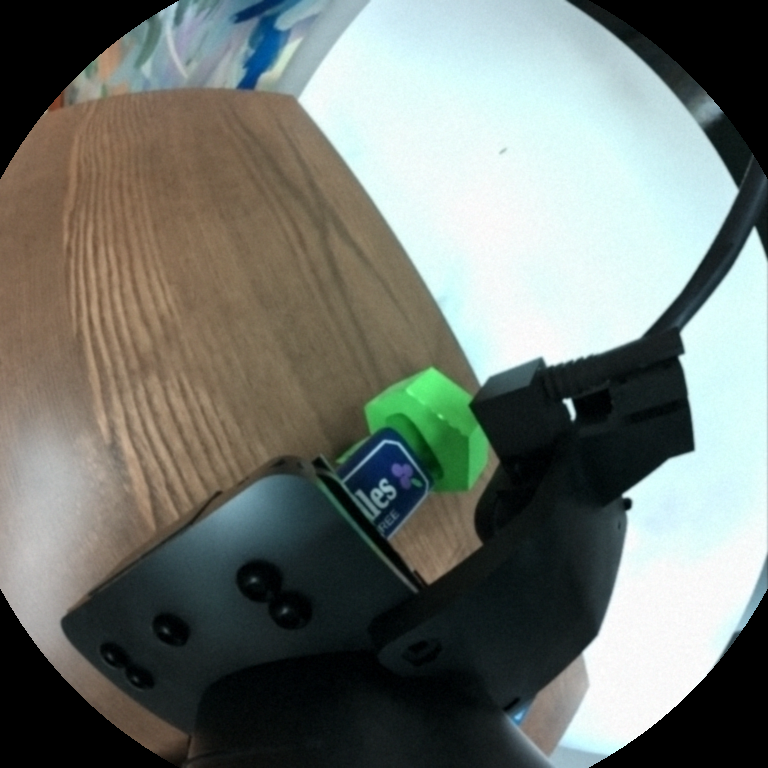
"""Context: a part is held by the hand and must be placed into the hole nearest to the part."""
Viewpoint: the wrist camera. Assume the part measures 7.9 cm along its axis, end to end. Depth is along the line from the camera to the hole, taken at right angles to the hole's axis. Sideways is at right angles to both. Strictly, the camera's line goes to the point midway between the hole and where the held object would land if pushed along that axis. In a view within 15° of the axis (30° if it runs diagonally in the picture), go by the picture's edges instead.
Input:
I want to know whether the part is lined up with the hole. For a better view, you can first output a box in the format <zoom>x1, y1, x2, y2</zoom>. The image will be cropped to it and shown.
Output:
<zoom>310, 390, 470, 550</zoom>
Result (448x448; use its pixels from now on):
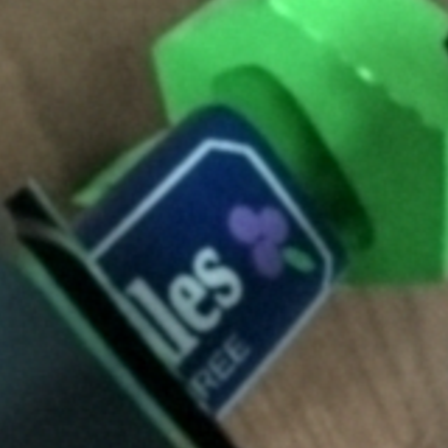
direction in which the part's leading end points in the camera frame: [0.64, -0.55, 0.54]
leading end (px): (272, 189)
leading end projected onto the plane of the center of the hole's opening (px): (282, 178)
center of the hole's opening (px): (292, 165)
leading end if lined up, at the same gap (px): (281, 176)

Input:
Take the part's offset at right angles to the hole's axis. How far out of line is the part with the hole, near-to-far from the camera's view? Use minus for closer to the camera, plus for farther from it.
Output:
+5.1 mm
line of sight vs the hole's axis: 54°
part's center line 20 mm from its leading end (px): (200, 265)
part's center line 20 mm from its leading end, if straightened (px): (203, 260)
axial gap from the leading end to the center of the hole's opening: 3.4 mm

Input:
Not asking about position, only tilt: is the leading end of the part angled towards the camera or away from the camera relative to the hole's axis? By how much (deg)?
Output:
8° towards

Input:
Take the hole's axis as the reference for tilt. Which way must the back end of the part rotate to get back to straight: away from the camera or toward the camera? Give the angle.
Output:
Toward the camera, 8°
